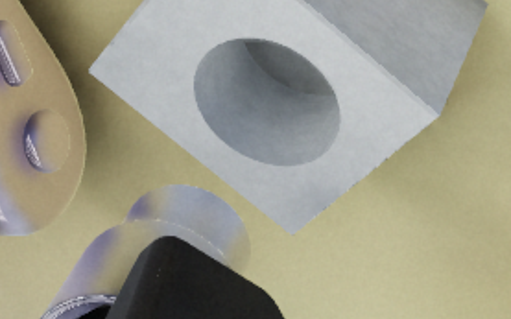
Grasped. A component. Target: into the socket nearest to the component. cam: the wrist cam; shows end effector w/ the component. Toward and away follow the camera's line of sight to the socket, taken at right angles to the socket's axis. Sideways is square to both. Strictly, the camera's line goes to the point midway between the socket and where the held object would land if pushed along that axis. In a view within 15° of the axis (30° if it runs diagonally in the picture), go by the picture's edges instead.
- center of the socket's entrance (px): (265, 104)
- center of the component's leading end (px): (187, 241)
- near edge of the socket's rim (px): (297, 52)
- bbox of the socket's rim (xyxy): [194, 38, 340, 166]
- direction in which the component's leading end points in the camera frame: [0.22, -0.46, 0.86]
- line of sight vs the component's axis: 34 degrees
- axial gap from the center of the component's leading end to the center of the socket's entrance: 0.0191 m
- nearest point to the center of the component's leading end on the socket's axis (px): (203, 208)
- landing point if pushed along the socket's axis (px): (250, 137)

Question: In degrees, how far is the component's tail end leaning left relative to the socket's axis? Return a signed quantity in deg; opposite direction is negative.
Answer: -2

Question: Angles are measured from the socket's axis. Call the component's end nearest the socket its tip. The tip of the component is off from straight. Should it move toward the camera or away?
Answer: toward

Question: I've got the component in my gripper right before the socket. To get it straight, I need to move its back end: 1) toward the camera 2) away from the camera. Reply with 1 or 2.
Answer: 2

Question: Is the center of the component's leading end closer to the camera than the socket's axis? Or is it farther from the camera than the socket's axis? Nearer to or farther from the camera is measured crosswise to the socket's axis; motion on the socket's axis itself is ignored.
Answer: farther

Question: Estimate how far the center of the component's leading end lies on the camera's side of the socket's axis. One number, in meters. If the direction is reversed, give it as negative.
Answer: -0.0058
